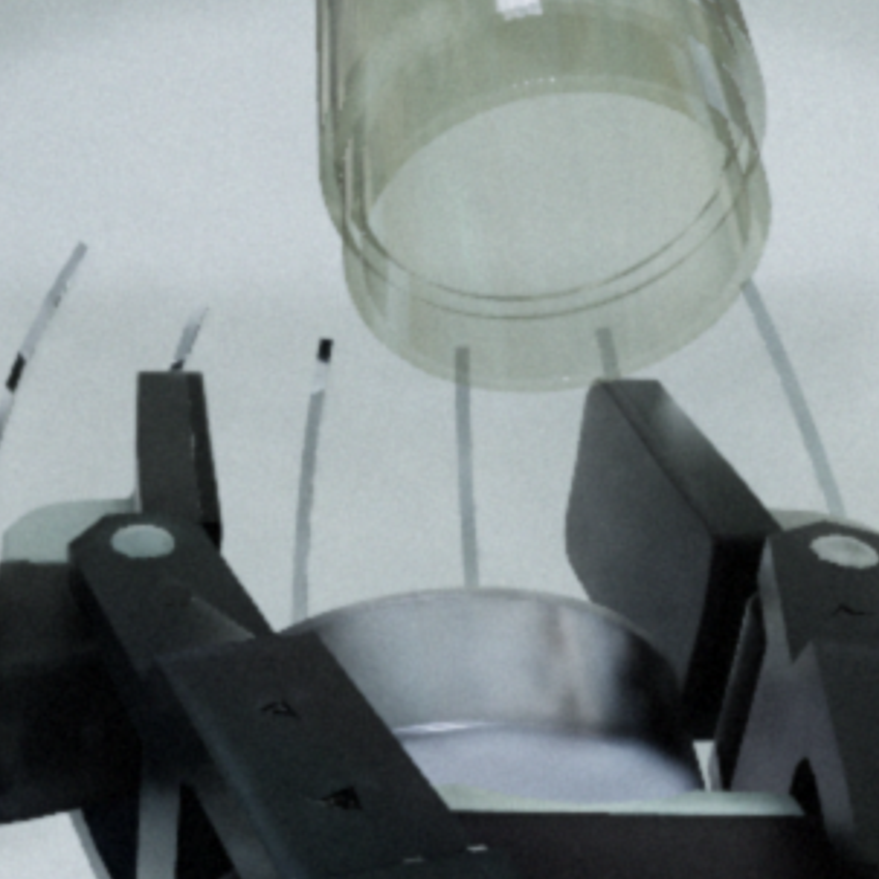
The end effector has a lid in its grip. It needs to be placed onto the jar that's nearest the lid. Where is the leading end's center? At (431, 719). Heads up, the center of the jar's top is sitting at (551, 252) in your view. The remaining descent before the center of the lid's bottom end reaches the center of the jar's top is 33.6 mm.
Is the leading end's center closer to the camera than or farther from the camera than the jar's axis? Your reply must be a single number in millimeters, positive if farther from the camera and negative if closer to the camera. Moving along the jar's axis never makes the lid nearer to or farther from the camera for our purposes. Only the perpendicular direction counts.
+26

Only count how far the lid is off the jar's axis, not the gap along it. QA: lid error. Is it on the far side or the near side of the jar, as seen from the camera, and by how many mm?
Far side, 26 mm

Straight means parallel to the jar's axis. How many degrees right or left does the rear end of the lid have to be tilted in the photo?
5° left.

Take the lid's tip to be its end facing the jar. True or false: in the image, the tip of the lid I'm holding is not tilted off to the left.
False

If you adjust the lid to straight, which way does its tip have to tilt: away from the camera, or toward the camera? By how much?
Away from the camera, 3 degrees

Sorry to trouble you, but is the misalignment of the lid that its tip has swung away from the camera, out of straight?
No
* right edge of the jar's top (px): (774, 222)
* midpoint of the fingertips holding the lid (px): (382, 453)
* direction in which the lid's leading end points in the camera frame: [0.00, -0.78, 0.62]
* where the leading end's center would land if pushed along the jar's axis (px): (414, 454)
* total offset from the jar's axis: 30 mm
